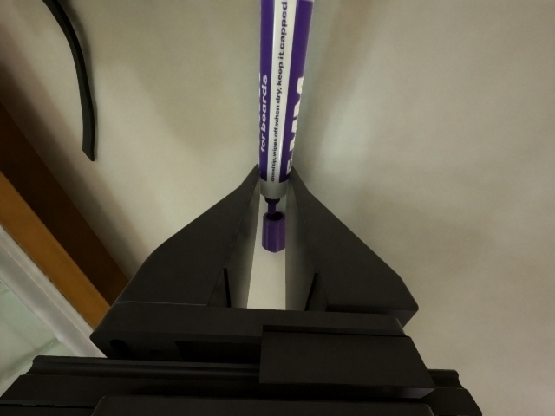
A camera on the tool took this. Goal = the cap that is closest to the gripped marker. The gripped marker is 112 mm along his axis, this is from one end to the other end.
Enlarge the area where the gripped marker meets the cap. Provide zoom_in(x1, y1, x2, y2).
zoom_in(220, 150, 320, 250)
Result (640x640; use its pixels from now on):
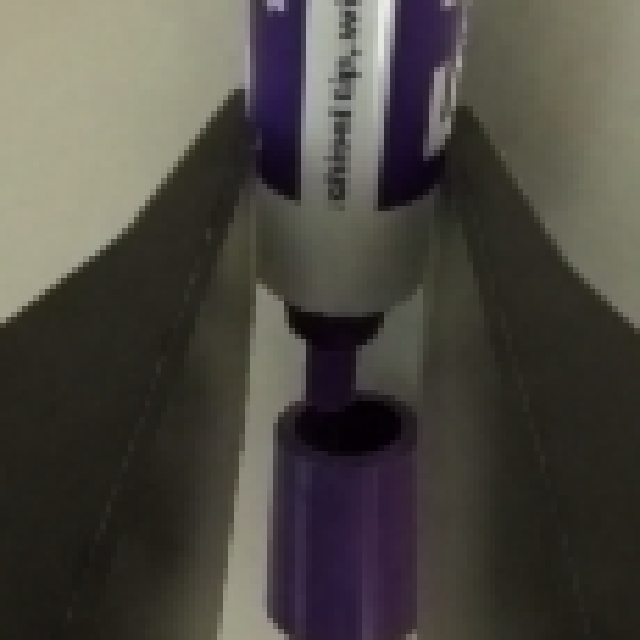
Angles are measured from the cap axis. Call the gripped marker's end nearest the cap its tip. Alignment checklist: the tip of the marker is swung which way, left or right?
left
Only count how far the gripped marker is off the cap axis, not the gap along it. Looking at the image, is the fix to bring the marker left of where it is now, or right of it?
The fix is to bring it right.
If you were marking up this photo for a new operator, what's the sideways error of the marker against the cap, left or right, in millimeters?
Left, 2.1 mm
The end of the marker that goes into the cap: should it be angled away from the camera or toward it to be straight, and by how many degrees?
Toward the camera, 14.2°
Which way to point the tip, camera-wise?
Toward the camera.
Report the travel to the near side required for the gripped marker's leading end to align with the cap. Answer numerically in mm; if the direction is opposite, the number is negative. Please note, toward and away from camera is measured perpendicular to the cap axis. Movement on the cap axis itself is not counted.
-2.1
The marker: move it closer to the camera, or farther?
Farther
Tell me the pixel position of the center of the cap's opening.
[348, 425]
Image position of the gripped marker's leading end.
[328, 407]
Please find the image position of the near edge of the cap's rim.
[348, 455]
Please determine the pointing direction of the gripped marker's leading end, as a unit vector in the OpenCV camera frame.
[-0.07, 0.72, 0.69]
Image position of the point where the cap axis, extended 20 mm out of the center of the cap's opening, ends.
[349, 246]
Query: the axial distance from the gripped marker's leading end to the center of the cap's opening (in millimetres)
3.4
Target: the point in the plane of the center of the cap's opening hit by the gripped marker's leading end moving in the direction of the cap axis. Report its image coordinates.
[328, 436]
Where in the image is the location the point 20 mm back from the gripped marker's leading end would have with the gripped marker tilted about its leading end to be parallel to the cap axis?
[327, 221]
